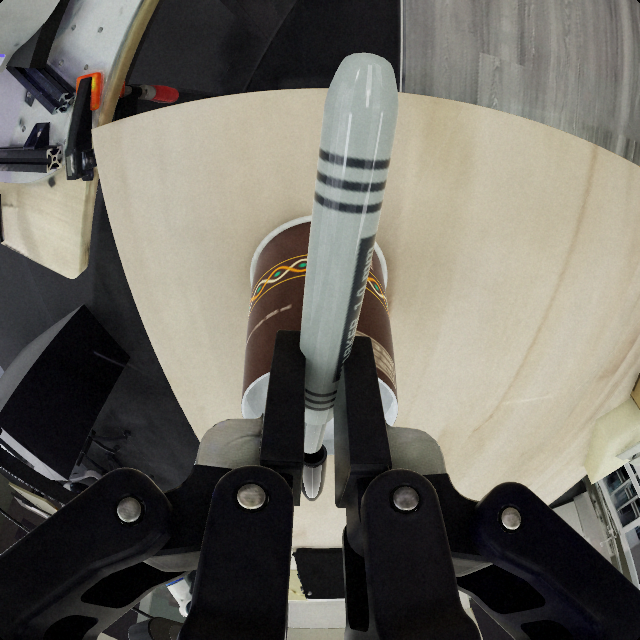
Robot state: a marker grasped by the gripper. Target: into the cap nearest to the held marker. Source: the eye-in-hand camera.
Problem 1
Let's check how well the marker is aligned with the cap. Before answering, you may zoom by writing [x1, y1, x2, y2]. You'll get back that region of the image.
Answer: [260, 380, 380, 500]
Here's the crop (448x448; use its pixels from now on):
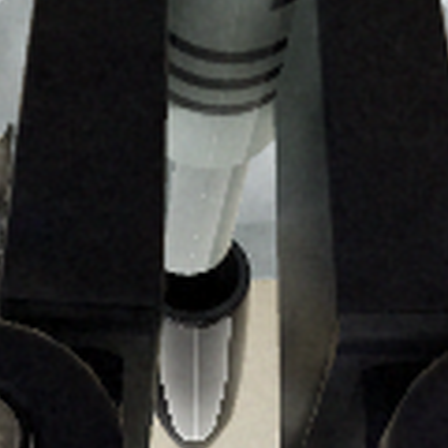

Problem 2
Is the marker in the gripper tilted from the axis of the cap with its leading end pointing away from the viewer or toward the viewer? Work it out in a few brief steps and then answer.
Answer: If it were straight, the marker would be seen about 31° from end-on
It's seen about 24° from end-on
Its back end leans 31 - 24 = 7° toward the viewer, so its leading end points away from the viewer
Answer: Away

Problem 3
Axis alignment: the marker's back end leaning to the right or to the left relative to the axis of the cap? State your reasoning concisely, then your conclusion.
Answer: Leading end at [186, 234]
30 mm back along its center line: [211, 80]
If it were straight, that would be at [184, 41]
The difference has a component of 26.5 px to the right
At about 12.54 px/mm, that's 26.5 / 12.54 = 2.1 mm
Its back end leans asin(2.1 / 30) = 4° that way, so its leading end points to the left
Answer: Right

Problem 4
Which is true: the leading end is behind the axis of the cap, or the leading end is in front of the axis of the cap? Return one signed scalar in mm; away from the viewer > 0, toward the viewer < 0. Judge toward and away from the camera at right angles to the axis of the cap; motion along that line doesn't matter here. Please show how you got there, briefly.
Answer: Leading end at [186, 234], cap at [193, 271]
Gap along the axis ≈ 13.4 mm
Pushed straight in, it lands at [187, 296]
Its miss has a component of 24.3 px toward the viewer
Scale that way ≈ 7.74 px/mm
Offset = 24.3 / 7.74 = 3.1 mm
Answer: -3.1
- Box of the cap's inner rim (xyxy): [147, 233, 239, 311]
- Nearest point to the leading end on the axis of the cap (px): [193, 208]
